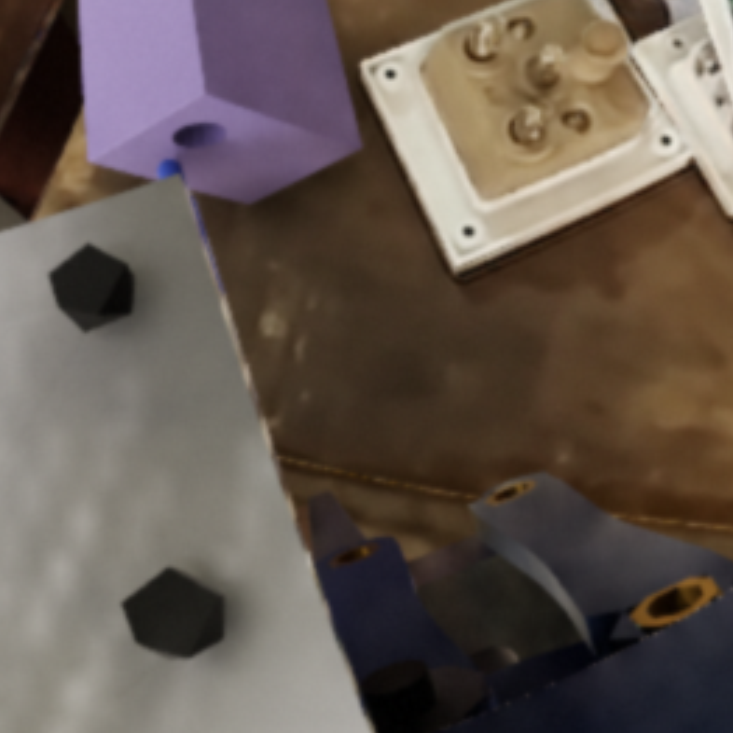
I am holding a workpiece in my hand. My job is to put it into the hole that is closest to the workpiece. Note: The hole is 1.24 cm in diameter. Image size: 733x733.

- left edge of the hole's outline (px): (171, 139)
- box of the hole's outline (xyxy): [172, 122, 226, 147]
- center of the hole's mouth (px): (199, 135)
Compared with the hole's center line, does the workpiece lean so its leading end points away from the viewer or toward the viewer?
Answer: away
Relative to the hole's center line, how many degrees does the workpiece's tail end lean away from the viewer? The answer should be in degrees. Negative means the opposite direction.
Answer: -12
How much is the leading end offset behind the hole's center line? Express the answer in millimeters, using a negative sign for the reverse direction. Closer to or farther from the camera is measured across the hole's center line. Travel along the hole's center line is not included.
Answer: 10.0
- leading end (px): (168, 164)
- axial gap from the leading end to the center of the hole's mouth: 1.8 mm
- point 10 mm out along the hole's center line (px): (205, 175)
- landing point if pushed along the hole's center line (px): (167, 158)
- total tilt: 14 deg
